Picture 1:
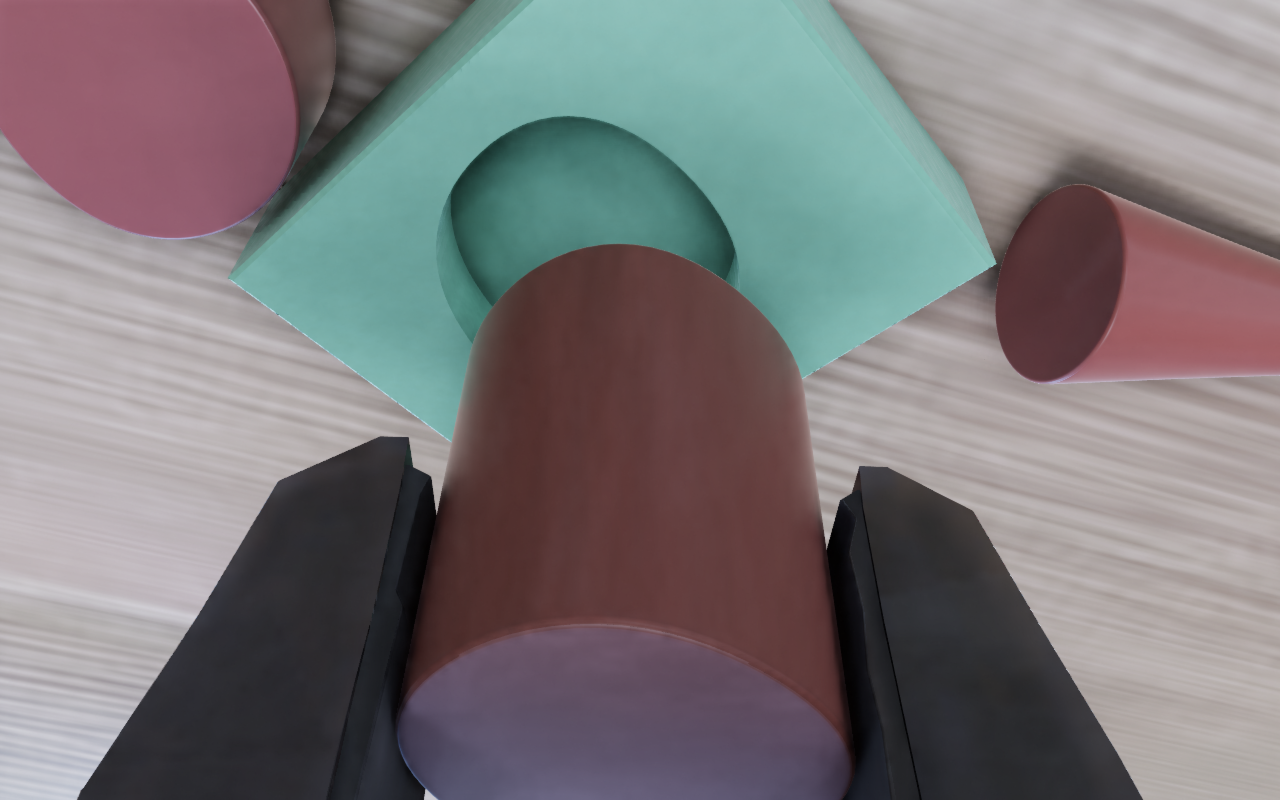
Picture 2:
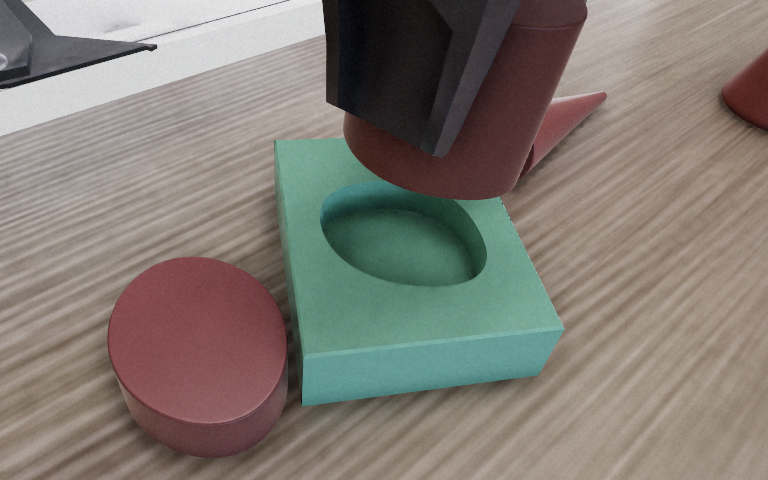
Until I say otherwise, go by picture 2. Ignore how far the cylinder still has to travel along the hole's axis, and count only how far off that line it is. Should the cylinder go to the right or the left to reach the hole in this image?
The left

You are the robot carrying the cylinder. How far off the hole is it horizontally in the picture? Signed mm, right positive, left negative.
+2.2 mm

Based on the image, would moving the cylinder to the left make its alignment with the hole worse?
No

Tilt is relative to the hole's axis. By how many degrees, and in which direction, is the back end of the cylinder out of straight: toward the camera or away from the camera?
2°, toward the camera

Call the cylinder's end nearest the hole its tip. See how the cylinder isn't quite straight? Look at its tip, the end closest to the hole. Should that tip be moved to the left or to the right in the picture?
Right

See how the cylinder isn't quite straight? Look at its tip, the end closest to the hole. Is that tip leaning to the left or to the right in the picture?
Left

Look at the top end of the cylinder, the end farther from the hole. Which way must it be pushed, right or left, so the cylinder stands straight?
Left

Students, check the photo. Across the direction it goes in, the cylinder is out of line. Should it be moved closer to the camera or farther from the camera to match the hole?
Closer

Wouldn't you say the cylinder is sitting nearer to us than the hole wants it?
No
